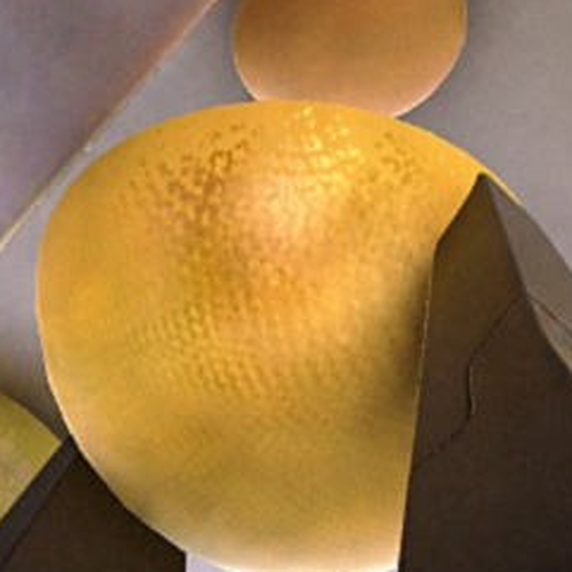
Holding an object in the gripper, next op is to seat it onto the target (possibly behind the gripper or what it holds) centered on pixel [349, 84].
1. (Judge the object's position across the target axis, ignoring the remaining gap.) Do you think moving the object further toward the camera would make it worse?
No
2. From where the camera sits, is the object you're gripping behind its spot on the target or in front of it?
Behind
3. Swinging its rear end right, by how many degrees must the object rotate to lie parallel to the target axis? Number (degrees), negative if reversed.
-3
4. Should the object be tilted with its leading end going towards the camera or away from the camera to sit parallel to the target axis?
Away
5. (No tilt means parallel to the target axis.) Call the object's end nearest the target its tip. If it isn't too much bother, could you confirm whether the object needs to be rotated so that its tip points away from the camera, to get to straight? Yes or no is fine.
Yes
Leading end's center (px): (287, 298)
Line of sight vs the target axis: 38°
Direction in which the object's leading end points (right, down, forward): [-0.03, -0.60, 0.80]
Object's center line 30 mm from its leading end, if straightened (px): (281, 526)
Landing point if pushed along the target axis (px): (292, 105)
